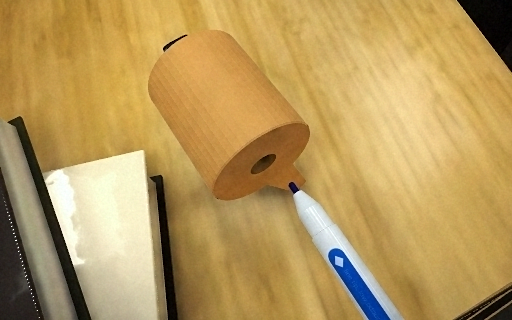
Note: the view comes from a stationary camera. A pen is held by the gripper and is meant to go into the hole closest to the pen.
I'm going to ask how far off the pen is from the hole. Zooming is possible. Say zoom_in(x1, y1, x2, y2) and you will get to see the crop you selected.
zoom_in(210, 110, 390, 290)
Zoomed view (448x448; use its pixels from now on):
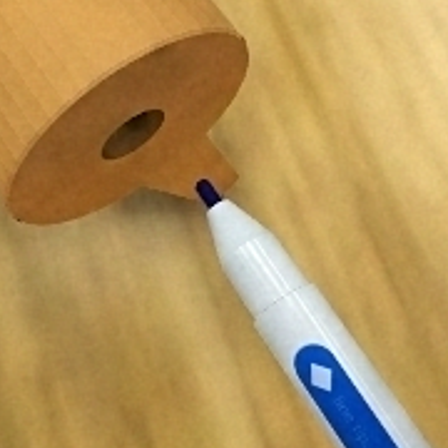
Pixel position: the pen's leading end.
[199, 181]
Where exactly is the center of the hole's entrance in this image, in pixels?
[133, 135]
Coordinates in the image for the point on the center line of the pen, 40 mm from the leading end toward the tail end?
[363, 419]
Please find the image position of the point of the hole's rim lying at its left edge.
[102, 157]
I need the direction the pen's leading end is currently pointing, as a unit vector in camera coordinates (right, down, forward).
[-0.49, -0.75, 0.44]
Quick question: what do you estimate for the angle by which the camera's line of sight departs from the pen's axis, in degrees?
69 degrees
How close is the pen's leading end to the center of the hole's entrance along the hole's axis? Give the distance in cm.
1.2 cm
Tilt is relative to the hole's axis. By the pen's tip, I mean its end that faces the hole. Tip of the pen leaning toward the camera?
No
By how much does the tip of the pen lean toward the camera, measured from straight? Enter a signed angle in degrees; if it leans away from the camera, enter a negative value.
-3°
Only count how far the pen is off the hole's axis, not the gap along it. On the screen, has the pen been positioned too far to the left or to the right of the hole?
It has been positioned too far to the right.
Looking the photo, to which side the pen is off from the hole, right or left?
Right
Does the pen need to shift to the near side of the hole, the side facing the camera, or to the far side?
near
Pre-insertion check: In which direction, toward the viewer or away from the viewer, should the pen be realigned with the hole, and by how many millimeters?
Toward the viewer, 2 mm
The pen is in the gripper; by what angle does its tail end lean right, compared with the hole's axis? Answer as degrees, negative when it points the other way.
-3
